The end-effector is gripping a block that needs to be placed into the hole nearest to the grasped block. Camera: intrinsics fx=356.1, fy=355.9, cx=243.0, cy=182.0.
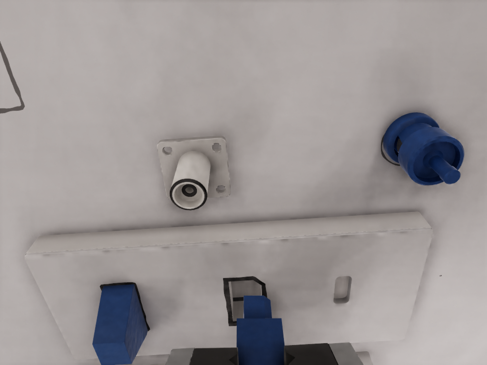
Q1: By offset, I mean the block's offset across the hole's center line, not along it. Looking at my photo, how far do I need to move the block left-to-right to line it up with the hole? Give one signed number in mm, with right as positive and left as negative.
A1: -2.7 mm
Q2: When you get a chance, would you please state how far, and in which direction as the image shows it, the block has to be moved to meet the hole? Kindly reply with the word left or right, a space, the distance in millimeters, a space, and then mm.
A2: left 2.7 mm
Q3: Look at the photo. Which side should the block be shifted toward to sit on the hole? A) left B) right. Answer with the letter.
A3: A
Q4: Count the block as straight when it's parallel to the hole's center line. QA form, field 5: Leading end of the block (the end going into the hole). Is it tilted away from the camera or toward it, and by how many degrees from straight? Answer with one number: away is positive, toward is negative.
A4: -4°
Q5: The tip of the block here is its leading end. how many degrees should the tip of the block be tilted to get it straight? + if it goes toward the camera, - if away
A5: -4°
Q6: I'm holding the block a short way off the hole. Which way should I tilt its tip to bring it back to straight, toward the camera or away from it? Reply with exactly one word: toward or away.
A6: away
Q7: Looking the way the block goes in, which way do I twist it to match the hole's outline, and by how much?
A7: Counterclockwise, 4°
